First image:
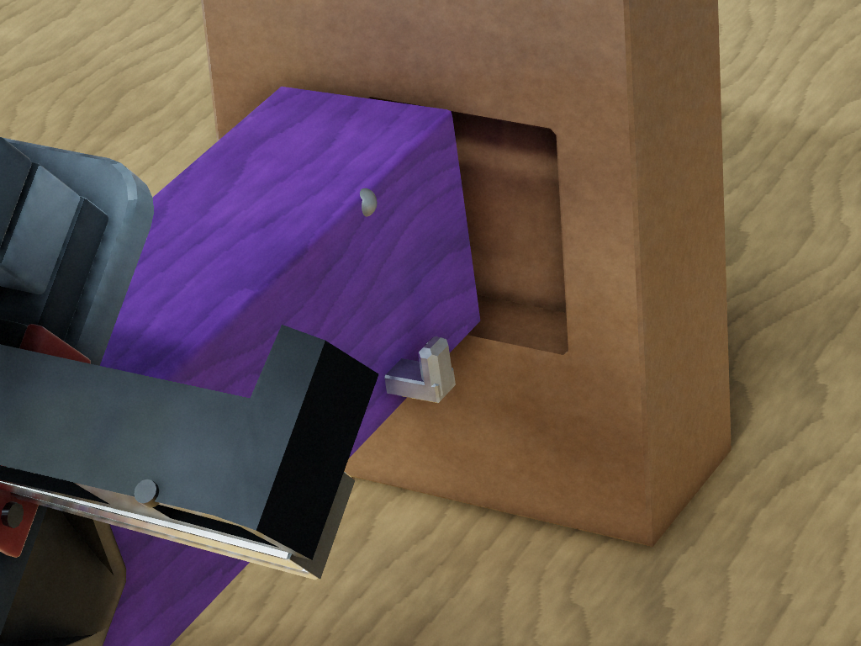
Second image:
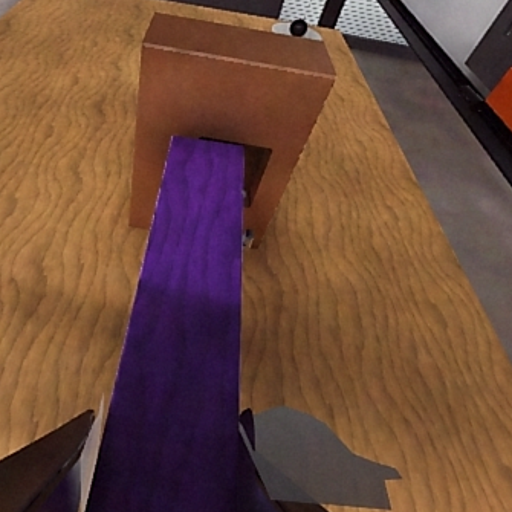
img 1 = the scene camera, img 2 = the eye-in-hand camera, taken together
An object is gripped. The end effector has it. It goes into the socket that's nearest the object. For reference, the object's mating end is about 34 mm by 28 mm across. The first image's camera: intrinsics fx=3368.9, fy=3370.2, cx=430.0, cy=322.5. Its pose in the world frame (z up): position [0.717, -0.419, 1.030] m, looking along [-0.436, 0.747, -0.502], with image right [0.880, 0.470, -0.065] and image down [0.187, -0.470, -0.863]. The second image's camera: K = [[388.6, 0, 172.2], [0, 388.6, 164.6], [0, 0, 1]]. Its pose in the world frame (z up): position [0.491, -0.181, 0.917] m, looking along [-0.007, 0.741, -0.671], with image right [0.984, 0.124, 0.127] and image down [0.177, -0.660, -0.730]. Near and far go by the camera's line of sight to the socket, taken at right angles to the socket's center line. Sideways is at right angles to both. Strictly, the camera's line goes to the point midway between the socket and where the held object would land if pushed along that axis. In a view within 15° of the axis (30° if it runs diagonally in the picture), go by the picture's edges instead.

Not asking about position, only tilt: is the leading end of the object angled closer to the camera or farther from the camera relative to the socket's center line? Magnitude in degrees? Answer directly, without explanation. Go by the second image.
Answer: Closer, 2°
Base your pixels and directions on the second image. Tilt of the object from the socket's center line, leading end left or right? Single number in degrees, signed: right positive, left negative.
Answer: 1
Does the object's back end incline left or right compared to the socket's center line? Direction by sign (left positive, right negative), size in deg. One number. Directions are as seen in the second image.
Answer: 1
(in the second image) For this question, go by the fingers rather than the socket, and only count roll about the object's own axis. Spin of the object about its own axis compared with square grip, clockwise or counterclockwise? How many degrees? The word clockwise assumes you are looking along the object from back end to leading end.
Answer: Counterclockwise, 3°
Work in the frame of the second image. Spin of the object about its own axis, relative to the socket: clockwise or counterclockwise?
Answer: Counterclockwise
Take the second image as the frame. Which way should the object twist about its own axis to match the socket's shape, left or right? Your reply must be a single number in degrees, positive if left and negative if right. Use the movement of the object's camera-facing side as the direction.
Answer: -3
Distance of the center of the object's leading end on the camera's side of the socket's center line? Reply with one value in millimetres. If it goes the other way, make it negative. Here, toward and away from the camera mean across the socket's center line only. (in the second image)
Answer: 5.4
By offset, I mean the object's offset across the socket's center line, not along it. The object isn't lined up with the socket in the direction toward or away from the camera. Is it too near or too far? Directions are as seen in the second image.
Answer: Too near
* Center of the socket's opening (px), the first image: [467, 226]
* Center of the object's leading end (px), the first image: [382, 203]
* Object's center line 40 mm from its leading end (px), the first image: [231, 346]
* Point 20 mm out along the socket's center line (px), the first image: [398, 292]
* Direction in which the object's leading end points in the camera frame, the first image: [0.48, -0.49, 0.72]
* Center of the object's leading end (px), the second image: [202, 170]
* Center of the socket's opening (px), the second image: [226, 174]
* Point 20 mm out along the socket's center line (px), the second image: [225, 209]
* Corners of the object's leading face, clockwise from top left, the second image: [172, 134], [244, 144], [229, 202], [166, 192]
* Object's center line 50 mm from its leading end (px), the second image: [188, 278]
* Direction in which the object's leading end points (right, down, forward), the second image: [0.14, -0.68, 0.72]
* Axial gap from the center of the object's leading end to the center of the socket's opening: 4.5 mm
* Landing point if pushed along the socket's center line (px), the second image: [203, 163]
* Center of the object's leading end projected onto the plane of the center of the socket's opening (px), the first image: [397, 189]
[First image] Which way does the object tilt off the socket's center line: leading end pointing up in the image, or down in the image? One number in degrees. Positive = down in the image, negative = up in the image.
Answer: -1
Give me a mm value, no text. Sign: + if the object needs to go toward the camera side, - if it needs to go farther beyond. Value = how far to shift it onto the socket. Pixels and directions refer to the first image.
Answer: 4.6
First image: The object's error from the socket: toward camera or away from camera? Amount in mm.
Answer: Away from camera, 4.6 mm.
